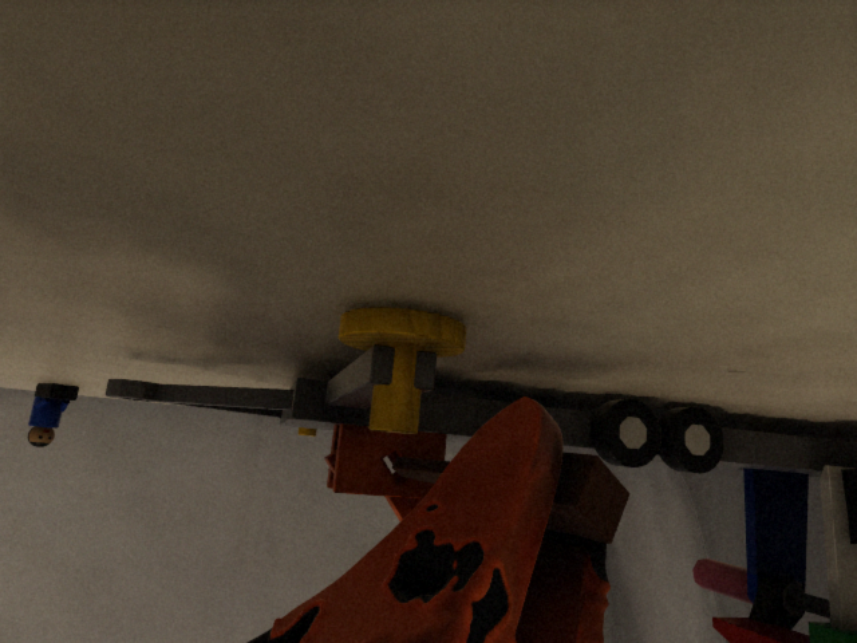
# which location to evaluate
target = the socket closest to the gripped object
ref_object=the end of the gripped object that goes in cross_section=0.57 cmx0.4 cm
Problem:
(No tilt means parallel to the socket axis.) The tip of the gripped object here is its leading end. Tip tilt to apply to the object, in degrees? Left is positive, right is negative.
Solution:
-22°

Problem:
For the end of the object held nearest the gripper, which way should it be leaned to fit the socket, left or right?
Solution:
left

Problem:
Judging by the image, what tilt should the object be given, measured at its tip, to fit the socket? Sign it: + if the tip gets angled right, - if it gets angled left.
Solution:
22°

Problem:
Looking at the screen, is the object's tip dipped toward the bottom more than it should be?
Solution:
No

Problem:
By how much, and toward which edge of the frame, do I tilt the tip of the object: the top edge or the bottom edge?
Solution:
4° toward the bottom edge

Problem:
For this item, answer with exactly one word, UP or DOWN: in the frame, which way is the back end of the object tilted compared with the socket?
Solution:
DOWN

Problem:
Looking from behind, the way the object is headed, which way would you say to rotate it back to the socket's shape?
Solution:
Clockwise.

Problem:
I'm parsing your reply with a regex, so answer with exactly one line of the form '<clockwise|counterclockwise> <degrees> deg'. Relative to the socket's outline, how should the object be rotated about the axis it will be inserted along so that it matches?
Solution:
clockwise 20 deg
